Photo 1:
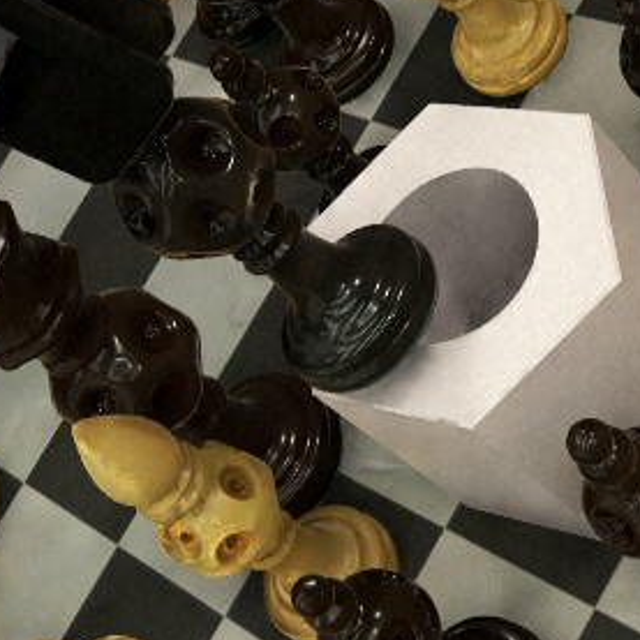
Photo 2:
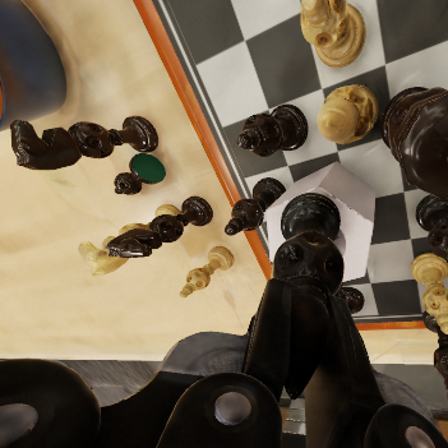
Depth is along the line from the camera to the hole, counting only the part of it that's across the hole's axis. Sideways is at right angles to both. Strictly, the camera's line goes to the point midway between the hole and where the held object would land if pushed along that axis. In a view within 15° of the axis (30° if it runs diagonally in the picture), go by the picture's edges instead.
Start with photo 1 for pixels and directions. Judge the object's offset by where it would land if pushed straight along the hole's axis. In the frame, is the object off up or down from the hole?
down

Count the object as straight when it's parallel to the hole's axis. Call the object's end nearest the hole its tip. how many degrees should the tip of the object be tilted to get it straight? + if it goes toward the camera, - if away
-12.2°

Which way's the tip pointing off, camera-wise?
Toward the camera.

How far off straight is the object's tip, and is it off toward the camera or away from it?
12.2°, toward the camera
